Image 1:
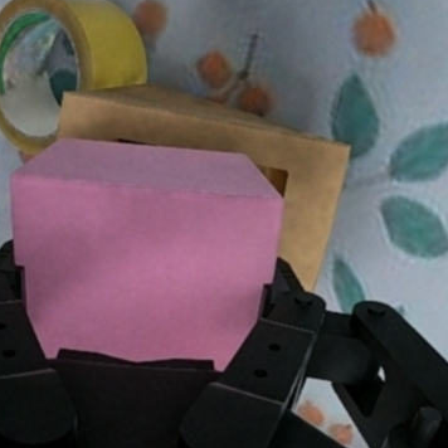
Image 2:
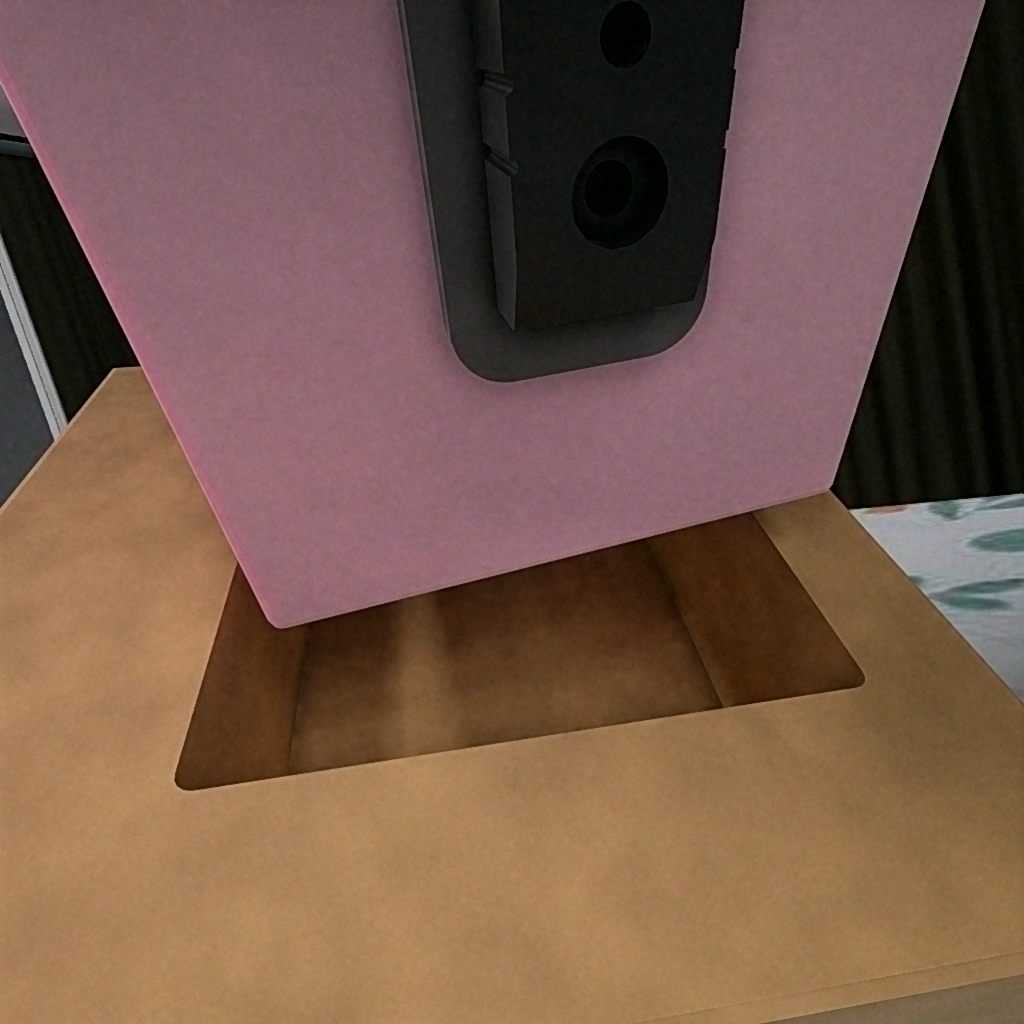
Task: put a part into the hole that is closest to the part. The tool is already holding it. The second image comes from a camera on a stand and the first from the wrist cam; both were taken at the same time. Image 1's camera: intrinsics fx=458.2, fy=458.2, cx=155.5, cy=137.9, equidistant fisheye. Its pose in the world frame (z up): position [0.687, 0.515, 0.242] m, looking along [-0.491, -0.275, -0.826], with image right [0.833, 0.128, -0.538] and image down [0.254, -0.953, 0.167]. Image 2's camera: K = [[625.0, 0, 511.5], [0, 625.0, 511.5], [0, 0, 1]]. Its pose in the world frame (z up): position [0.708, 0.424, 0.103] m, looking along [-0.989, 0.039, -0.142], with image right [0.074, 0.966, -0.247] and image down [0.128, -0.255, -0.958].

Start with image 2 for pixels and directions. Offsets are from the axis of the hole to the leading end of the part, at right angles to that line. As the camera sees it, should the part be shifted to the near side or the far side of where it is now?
the near side

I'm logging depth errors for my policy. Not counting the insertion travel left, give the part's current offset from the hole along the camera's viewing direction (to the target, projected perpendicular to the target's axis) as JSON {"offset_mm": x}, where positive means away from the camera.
{"offset_mm": 17.0}

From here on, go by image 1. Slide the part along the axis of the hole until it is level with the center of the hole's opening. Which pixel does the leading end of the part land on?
x=148, y=226

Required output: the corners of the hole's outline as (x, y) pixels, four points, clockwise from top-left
x=113, y=137, x=293, y=170, x=252, y=326, x=86, y=301

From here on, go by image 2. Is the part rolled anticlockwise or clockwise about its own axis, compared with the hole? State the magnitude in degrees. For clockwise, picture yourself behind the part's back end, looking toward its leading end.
6° anticlockwise

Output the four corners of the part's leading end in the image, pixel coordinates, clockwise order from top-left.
x=292, y=362, x=624, y=304, x=845, y=502, x=271, y=636

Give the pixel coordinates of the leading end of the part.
x=505, y=416

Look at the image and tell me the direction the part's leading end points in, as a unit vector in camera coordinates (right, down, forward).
[0.08, 0.78, 0.62]

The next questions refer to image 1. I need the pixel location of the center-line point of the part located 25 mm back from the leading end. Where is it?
x=145, y=258

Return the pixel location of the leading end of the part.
x=148, y=231

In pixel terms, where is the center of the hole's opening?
x=187, y=239

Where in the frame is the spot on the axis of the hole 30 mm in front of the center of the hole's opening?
x=193, y=267

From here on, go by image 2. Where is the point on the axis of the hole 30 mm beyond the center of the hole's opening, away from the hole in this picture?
x=499, y=308

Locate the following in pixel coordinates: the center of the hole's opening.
x=502, y=512

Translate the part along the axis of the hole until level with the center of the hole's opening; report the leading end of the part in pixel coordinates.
x=505, y=448

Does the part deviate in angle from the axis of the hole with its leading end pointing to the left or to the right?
Right

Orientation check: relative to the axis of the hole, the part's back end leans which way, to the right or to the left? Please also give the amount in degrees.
5° left

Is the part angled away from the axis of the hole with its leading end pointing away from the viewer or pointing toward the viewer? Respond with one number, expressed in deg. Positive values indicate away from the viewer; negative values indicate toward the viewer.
0

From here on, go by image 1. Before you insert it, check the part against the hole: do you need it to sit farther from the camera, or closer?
Farther

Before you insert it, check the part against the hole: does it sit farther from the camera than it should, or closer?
Closer
